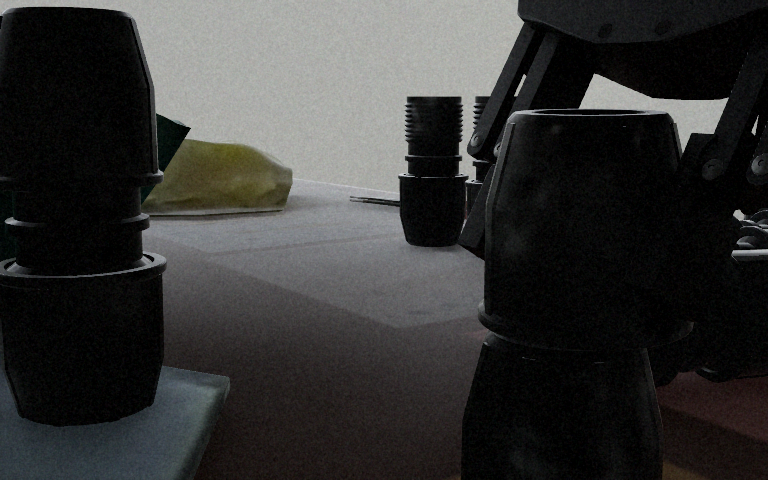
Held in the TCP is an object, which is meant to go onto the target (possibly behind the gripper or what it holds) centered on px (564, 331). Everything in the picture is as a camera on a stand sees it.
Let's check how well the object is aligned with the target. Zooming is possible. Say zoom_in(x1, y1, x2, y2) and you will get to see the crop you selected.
zoom_in(398, 90, 768, 460)
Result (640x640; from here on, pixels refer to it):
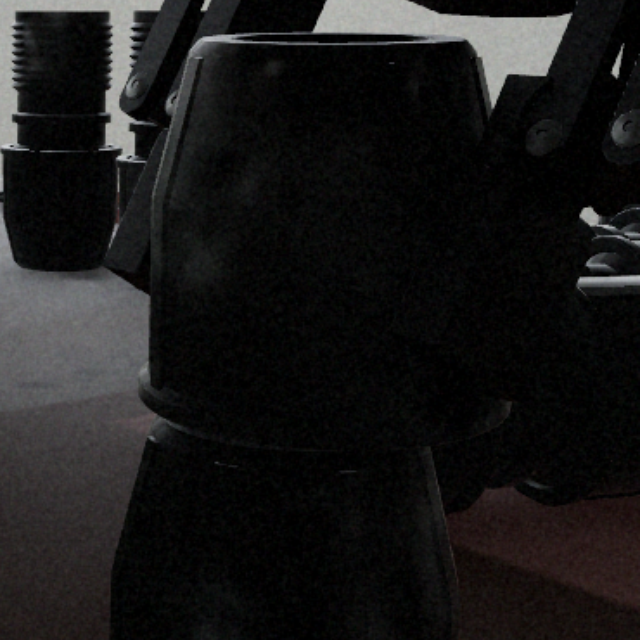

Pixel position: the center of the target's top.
(287, 417)

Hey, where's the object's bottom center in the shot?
(319, 397)

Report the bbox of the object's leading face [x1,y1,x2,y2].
[138, 353, 509, 452]

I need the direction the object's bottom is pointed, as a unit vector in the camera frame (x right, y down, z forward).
[0.01, 0.98, 0.18]

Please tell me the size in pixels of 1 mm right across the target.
8.0

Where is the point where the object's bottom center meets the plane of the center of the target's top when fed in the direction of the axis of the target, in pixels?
(319, 411)

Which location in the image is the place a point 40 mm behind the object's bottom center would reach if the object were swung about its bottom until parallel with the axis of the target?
(330, 85)

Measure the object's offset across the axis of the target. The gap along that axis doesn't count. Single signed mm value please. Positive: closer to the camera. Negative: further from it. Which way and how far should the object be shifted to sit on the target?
4.1

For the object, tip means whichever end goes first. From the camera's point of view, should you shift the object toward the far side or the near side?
The near side

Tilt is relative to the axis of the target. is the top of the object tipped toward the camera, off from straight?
yes

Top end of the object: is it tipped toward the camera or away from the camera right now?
toward

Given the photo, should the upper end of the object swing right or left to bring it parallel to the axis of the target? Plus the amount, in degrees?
right, 0.3°
